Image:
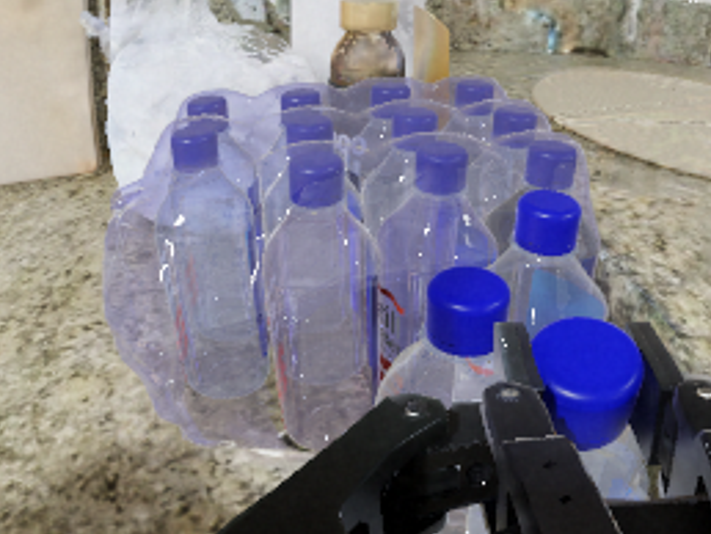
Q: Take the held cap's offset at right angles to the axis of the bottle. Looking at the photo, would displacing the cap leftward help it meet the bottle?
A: No

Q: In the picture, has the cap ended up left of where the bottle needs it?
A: Yes

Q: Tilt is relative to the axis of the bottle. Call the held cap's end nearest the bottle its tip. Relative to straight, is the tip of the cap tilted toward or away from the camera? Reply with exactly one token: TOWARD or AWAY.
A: AWAY
